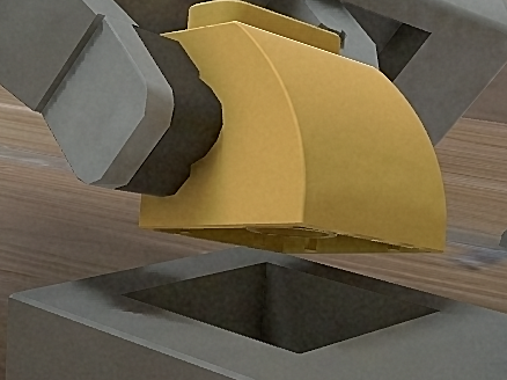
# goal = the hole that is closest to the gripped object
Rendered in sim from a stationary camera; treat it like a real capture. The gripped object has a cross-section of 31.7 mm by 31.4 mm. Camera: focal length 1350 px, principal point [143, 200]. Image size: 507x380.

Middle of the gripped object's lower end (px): [290, 240]
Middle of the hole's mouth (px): [280, 302]
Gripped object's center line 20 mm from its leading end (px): [300, 105]
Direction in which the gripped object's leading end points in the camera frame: [-0.09, 0.99, -0.12]
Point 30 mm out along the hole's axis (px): [297, 97]
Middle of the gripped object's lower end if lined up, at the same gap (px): [285, 242]
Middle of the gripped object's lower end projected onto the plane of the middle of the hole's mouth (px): [285, 300]
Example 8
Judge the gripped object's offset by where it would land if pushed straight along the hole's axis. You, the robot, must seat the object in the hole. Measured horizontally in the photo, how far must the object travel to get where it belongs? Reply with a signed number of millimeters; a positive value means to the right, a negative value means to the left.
-1 mm
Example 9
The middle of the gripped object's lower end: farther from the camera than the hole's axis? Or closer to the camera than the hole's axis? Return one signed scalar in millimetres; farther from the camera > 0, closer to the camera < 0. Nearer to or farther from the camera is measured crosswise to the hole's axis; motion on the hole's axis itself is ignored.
2
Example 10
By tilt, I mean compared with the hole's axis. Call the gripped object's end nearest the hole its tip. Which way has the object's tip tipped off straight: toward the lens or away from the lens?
Toward the lens, by 19°.
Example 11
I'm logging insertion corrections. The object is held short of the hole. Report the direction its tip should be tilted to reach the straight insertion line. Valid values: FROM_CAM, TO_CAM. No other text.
FROM_CAM
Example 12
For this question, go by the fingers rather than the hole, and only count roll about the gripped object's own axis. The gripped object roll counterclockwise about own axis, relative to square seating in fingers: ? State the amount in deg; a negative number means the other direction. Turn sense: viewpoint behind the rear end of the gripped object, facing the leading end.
1
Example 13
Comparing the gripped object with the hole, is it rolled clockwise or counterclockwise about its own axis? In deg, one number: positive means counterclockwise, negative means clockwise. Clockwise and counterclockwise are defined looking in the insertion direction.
-4
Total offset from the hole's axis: 2 mm
